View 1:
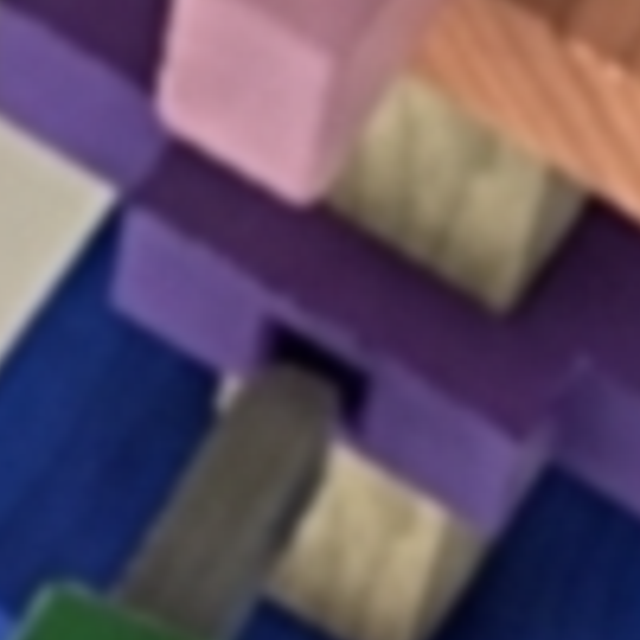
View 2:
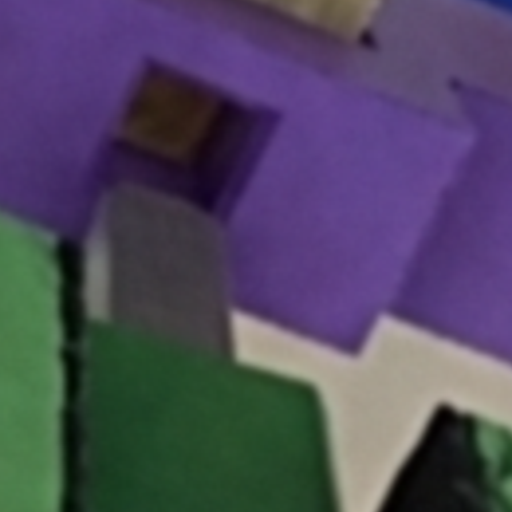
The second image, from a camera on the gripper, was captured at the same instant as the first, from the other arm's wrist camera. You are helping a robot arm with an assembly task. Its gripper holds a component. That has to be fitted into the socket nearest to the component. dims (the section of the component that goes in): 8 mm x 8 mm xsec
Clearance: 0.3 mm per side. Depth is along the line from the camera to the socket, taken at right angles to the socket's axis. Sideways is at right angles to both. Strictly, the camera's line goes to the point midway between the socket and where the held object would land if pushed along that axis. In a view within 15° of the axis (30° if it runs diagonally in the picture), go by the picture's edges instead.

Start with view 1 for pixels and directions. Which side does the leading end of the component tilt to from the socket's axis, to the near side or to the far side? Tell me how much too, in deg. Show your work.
If it were straight, the component would be seen about 65° from end-on
It's seen about 61° from end-on
Its rear end leans 65 - 61 = 4° to the near side, so its leading end points to the far side
Answer: 4° to the far side
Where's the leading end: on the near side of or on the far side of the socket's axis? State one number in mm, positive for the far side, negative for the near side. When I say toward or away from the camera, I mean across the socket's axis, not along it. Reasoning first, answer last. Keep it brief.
View 1: leading end at (308, 388), socket at (313, 373)
View 2: leading end at (143, 224), socket at (179, 152)
Let g be the gap along the axis, d the offset away from view 1's camera, and s the offset to the right in view 1
s ≈ 0.3 mm
In view 1 it looks 1.2 mm out along the axis: 0.9 g + 0.43 d = 1.2
In view 2 it looks 3.8 mm out along the axis: 0.44 g - 0.58 d - 0.69 s = 3.8
Solving: g = 3.4 mm, d = -4.3 mm
Answer: -4.3
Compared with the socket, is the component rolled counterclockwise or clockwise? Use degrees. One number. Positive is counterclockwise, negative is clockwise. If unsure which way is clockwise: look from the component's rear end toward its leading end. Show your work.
Across its leading end, its midline runs from (274, 372) to (342, 403)
Matched to the socket, that would run from (274, 370) to (342, 406)
So it's rolled about 7° counterclockwise
Answer: 7
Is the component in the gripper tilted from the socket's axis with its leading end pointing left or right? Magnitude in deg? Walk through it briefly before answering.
Leading end at (308, 388)
20 mm back along its center line: (195, 581)
If it were straight, that would be at (177, 578)
The difference has a component of 16.7 px right
At about 13.25 px/mm, that's 16.7 / 13.25 = 1.3 mm
Its rear end leans asin(1.3 / 20) = 4° that way, so its leading end points left
Answer: 4° left
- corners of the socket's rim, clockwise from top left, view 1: (268, 316), (370, 379), (358, 430), (257, 368)
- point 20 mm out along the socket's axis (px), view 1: (184, 561)
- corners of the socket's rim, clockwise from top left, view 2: (146, 65), (272, 117), (211, 237), (85, 186)
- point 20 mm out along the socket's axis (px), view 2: (220, 296)
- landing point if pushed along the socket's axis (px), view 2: (137, 201)
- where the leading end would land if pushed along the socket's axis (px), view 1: (330, 356)
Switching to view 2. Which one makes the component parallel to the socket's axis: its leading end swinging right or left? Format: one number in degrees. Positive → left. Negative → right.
5
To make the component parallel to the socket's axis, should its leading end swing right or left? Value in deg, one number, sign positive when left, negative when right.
5
